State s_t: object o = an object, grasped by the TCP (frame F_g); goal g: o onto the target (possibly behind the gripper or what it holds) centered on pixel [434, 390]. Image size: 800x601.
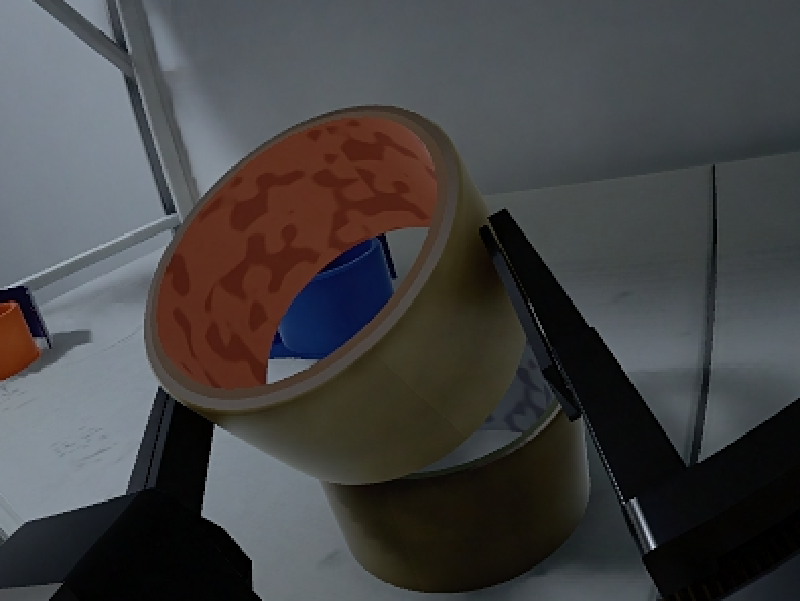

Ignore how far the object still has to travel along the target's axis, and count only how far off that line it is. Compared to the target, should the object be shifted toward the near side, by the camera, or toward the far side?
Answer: Toward the far side, 3.9 mm.
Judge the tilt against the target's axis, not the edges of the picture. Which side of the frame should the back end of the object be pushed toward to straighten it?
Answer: Right
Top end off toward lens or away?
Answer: toward
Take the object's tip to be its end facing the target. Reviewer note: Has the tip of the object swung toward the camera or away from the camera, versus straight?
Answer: The tip has swung 28° away from the camera.
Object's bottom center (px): [377, 335]
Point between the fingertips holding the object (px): [332, 334]
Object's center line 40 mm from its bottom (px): [297, 253]
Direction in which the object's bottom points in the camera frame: [0.49, 0.66, 0.57]
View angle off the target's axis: 58°
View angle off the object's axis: 42°
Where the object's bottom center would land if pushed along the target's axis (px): [400, 407]
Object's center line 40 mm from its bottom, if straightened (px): [337, 200]
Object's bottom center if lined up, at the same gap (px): [415, 318]
